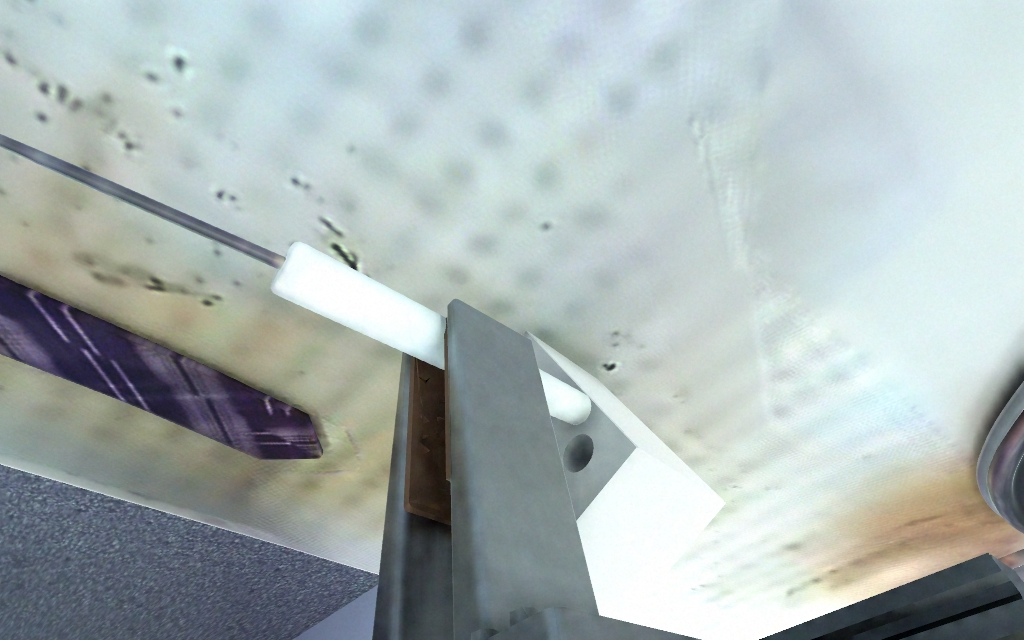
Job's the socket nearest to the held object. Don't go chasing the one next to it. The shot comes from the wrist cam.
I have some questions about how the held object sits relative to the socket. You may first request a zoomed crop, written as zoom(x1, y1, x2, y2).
zoom(450, 280, 660, 490)
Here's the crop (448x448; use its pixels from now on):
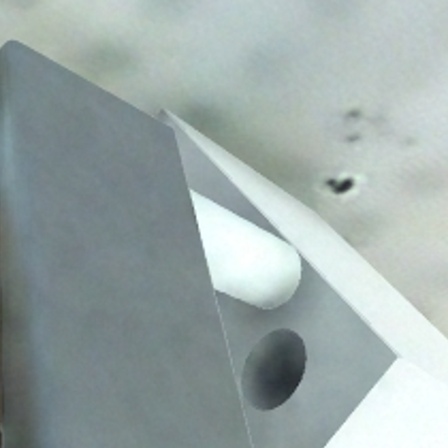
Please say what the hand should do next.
Swing the held object's tail end 5.3° up in the image, pivoting on its leading end. Move the held object 11 mm down in the image and 8 mm toward the camera. Then guide it straight in.
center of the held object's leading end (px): [280, 278]
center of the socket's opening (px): [273, 369]
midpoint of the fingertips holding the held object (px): [38, 144]
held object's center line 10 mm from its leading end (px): [231, 255]
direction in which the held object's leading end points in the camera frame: [0.76, 0.42, 0.50]
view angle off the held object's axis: 49.3°
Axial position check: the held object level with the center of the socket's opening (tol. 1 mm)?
yes
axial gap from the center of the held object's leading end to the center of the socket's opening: 0 mm
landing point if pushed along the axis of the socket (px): [282, 279]
